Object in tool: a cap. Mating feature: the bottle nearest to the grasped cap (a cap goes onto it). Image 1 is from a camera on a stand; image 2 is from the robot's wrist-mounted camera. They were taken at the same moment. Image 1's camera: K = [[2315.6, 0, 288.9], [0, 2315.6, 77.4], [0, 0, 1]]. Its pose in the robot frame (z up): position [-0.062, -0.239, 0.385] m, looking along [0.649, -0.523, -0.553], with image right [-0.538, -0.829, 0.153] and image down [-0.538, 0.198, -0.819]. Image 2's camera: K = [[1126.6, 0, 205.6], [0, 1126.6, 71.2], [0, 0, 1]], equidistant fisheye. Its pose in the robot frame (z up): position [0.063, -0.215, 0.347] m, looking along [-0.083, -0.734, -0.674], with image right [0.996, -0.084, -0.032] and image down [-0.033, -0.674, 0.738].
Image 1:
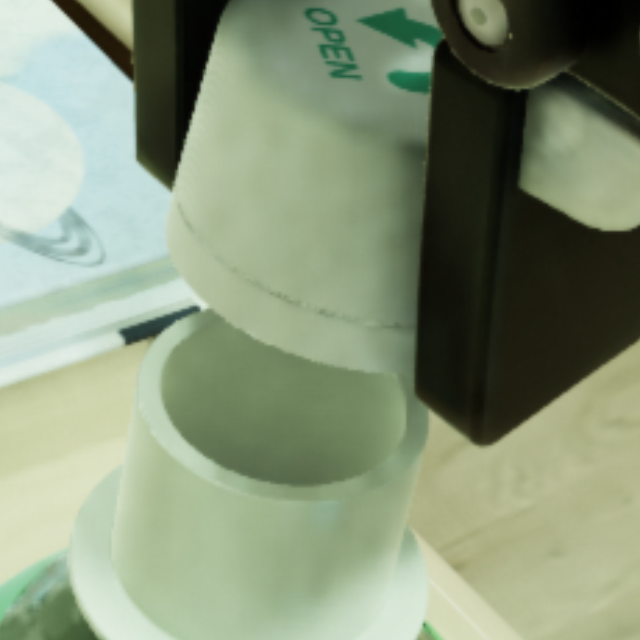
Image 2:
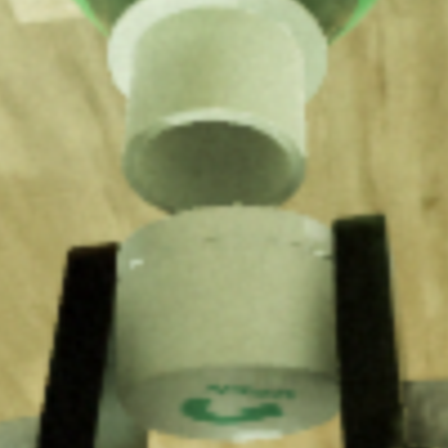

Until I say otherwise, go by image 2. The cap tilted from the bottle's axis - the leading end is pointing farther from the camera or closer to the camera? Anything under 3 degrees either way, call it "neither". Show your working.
Leading end at (231, 261)
20 mm back along its center line: (235, 402)
If it were straight, that would be at (228, 395)
The difference has a component of 6.8 px farther from the camera
At about 3.45 px/mm, that's 6.8 / 3.45 = 2.0 mm
Its rear end leans asin(2.0 / 20) = 6° that way, so its leading end points closer to the camera
Final answer: Closer

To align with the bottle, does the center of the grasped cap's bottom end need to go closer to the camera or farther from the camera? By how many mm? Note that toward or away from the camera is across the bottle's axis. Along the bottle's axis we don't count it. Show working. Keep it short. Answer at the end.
Image 2: leading end at (231, 261), bottle at (213, 170)
Image 1: leading end at (343, 262), bottle at (284, 395)
Let g be the gap along the axis, d the offset away from image 2's camera, and s the offset to the right in image 2
s ≈ 2.7 mm
In image 2 it looks 12.0 mm out along the axis: 0.8 g + 0.61 d - 0.01 s = 12.0
In image 1 it looks 2.7 mm across the axis (right is positive): 0.81 d - 0.58 s = 2.7
Solving: g = 11.0 mm, d = 5.3 mm
Final answer: 5.3 mm closer

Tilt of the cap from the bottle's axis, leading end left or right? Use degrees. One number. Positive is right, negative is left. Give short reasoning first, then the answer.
Leading end at (231, 261)
20 mm back along its center line: (235, 402)
If it were straight, that would be at (228, 395)
The difference has a component of 7.7 px right
At about 8.04 px/mm, that's 7.7 / 8.04 = 1.0 mm
Its rear end leans asin(1.0 / 20) = 3° that way, so its leading end points left
Final answer: -3

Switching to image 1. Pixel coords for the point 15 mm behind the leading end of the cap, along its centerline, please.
(386, 111)

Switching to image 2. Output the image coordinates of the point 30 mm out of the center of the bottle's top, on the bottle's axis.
(207, 367)

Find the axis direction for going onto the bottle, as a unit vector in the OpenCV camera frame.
[0.03, -0.74, 0.67]

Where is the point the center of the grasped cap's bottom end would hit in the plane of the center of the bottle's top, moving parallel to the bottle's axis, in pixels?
(232, 194)

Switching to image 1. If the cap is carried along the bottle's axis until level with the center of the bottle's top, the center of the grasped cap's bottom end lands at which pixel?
(322, 362)
